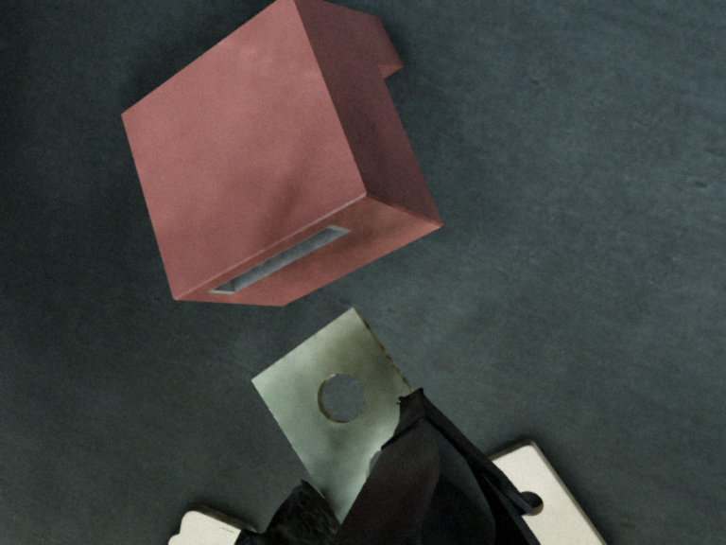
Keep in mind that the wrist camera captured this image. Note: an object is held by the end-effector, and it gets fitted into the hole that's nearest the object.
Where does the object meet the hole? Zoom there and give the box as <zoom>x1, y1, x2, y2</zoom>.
<zoom>120, 190, 460, 530</zoom>
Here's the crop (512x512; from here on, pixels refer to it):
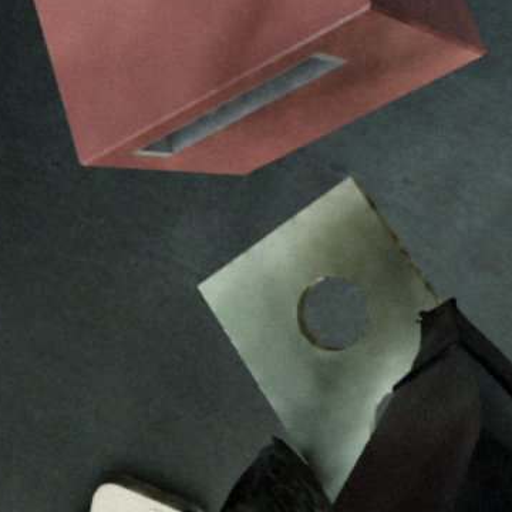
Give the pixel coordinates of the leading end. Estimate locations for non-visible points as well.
[276, 230]
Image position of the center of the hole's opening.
[237, 108]
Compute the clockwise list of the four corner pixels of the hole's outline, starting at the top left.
[138, 150], [311, 56], [340, 64], [172, 153]
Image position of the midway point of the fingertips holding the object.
[380, 399]
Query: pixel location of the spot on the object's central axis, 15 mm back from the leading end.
[328, 311]
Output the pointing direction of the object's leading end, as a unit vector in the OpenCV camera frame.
[-0.56, -0.80, 0.22]
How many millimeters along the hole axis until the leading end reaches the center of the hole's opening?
20.5 mm
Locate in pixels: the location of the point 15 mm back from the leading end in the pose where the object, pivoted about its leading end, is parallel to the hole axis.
[306, 322]
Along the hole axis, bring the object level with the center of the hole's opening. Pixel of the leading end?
[237, 112]
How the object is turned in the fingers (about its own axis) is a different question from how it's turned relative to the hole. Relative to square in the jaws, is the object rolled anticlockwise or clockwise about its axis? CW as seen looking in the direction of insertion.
clockwise
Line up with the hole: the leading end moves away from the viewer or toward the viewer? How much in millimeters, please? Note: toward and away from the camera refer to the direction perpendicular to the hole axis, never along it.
2.3 mm toward
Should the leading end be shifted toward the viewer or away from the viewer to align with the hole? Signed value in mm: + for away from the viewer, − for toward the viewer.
-2.3
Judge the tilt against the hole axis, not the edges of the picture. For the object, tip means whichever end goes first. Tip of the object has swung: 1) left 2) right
1
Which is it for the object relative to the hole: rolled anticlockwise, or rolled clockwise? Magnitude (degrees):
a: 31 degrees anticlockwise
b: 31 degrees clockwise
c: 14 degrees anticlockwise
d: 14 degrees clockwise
d
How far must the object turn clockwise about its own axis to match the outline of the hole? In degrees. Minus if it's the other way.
-14
